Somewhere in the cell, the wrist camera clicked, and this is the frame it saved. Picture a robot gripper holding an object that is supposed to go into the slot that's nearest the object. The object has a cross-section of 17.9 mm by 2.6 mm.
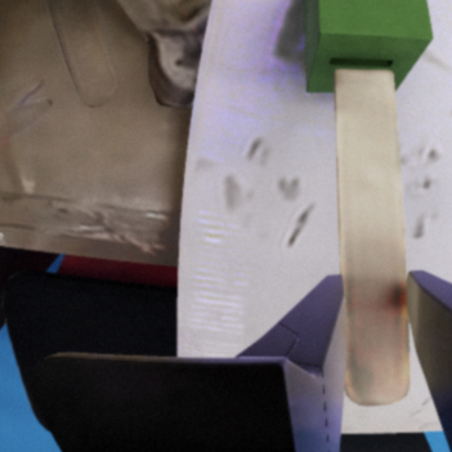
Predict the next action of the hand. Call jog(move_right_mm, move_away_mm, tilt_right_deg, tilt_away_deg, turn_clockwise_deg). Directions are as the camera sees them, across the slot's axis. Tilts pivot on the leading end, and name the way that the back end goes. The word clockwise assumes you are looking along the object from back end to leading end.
jog(-0.4, 5.2, 1, 3, 5)
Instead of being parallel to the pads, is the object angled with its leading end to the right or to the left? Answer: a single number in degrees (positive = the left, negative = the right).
-0.7
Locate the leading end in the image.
[363, 70]
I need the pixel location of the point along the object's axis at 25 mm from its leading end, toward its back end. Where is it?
[367, 147]
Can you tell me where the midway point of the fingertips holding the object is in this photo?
[371, 292]
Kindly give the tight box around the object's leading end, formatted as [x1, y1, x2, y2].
[333, 68, 393, 73]
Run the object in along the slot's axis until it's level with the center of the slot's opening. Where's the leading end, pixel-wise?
[362, 54]
